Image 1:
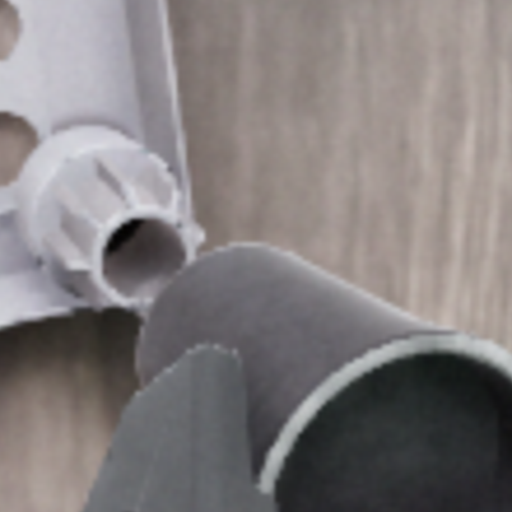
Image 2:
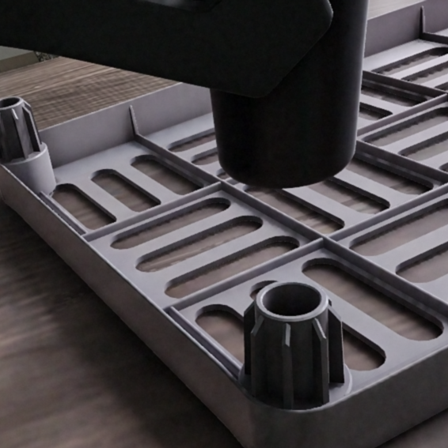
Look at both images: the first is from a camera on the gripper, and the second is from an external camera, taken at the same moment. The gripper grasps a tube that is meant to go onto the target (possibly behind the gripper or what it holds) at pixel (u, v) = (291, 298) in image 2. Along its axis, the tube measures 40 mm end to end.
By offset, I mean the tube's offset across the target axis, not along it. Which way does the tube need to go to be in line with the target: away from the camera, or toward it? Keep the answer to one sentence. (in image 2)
It needs to go away from the camera.

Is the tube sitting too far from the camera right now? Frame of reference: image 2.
No

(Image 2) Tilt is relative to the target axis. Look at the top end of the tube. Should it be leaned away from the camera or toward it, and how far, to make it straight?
Away from the camera, 3 degrees

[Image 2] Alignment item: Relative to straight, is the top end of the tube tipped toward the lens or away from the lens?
The top end is tipped 3° toward the lens.

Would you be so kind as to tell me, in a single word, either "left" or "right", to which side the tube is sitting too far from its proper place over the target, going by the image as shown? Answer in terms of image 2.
left

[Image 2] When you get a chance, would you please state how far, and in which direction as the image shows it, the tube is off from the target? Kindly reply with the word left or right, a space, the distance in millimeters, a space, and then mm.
left 0.6 mm

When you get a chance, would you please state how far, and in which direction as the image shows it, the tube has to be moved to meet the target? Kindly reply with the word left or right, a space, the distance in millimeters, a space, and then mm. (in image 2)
right 0.6 mm
